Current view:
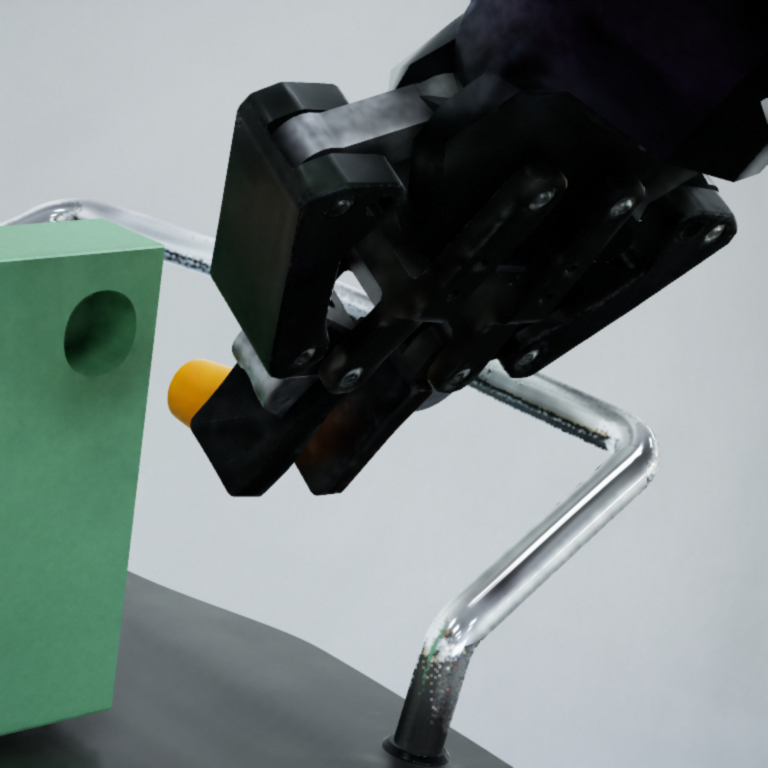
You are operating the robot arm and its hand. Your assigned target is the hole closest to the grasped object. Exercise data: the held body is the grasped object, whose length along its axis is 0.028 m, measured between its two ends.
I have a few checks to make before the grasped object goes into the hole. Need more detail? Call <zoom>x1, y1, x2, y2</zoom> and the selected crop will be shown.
<zoom>0, 240, 240, 480</zoom>
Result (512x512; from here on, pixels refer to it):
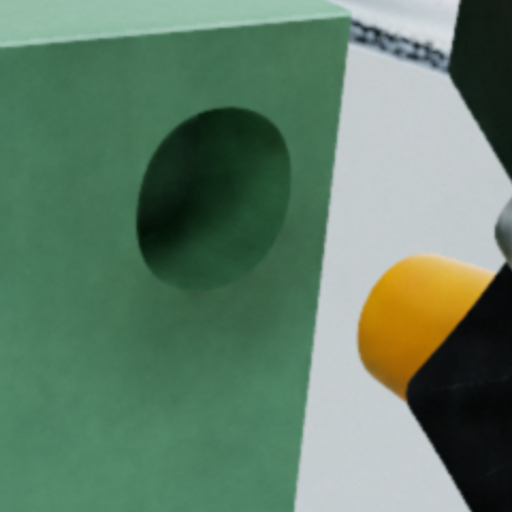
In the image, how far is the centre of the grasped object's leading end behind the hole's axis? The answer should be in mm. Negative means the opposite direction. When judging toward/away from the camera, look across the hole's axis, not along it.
5.5
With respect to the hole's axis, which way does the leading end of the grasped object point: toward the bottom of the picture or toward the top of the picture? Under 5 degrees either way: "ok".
ok
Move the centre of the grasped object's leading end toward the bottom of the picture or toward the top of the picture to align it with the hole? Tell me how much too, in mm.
up, 2.4 mm
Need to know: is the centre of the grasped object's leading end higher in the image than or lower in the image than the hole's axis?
lower
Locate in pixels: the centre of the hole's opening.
(214, 199)
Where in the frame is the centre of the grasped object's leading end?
(409, 318)
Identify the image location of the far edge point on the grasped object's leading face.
(454, 340)
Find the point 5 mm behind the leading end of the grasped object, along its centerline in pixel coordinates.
(439, 333)
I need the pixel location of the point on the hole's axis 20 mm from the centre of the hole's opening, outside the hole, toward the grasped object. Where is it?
(328, 254)
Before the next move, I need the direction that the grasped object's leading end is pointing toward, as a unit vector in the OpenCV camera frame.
[-0.69, -0.32, 0.65]
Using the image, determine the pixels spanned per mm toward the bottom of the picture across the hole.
9.2
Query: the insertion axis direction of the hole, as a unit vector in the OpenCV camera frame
[-0.68, -0.30, 0.67]
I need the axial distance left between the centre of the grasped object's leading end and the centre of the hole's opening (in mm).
29.5 mm
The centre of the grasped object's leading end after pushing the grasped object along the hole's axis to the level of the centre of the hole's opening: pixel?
(239, 235)
